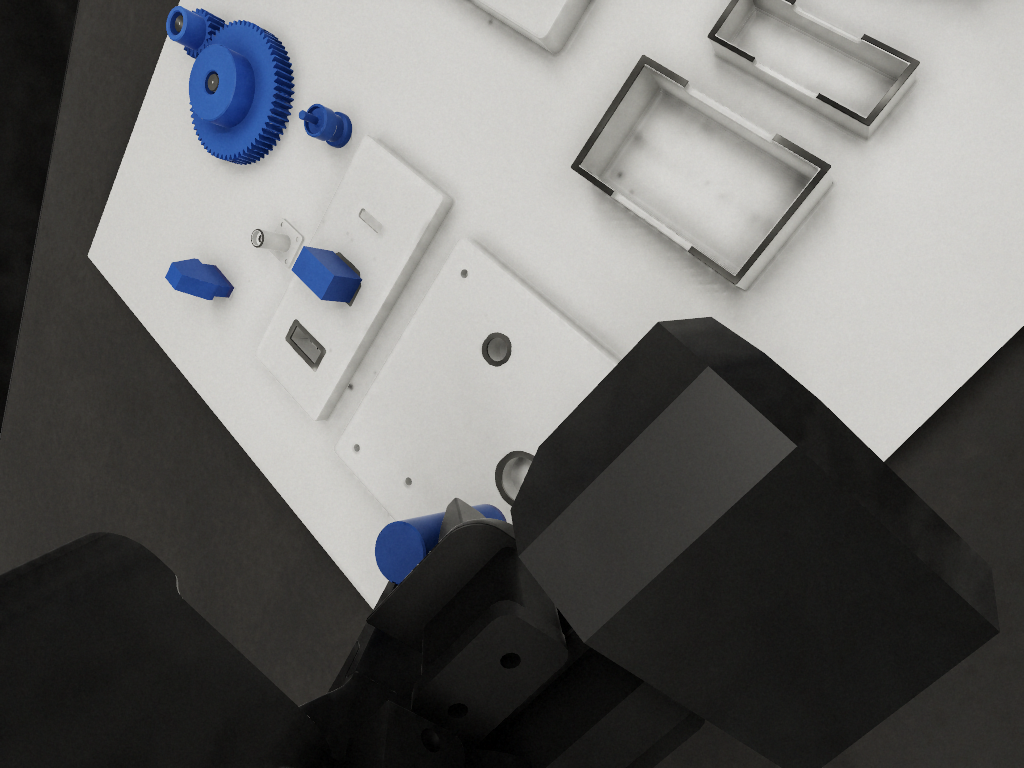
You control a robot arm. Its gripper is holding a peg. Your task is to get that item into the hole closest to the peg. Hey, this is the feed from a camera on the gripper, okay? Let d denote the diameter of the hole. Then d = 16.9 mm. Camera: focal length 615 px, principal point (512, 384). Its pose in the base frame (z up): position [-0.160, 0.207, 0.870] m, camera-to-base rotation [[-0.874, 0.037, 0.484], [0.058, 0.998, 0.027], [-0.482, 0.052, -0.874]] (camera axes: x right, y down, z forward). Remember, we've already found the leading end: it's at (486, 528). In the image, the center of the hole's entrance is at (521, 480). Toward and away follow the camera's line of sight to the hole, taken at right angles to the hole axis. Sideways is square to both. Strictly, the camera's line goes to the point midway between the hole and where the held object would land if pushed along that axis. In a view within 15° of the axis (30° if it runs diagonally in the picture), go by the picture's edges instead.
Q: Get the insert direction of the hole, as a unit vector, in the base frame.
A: [0.00, 0.00, -1.00]
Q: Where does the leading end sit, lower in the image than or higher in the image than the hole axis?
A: Lower
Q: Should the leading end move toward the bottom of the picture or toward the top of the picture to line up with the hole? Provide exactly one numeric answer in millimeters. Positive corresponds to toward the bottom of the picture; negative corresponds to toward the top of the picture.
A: -10.3
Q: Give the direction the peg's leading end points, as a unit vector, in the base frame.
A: [0.07, 0.13, -0.99]
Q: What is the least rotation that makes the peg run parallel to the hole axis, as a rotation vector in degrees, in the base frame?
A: [-7, 4, 0]
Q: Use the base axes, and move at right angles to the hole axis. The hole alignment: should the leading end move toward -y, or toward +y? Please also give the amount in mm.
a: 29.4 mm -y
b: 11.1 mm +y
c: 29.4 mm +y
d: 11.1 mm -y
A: d
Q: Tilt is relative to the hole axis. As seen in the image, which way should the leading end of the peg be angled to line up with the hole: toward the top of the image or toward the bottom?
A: top
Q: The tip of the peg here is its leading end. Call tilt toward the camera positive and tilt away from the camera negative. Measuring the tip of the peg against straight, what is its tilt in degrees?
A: -7°
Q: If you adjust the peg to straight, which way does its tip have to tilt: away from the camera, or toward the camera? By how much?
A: Toward the camera, 7 degrees
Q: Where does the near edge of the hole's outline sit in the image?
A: (539, 471)
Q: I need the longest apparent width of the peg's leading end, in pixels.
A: 50
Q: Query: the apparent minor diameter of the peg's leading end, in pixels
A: 43
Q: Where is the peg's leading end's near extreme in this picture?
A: (506, 519)
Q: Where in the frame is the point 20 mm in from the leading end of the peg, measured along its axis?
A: (456, 537)
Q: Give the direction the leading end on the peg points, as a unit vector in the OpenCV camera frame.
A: [0.43, 0.08, 0.90]
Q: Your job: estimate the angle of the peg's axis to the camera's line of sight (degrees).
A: 29
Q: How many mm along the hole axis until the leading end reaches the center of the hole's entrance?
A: 26.3 mm
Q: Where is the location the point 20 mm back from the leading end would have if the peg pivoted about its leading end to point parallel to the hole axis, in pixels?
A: (452, 545)
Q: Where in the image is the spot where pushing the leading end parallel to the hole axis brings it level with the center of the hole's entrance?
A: (523, 510)
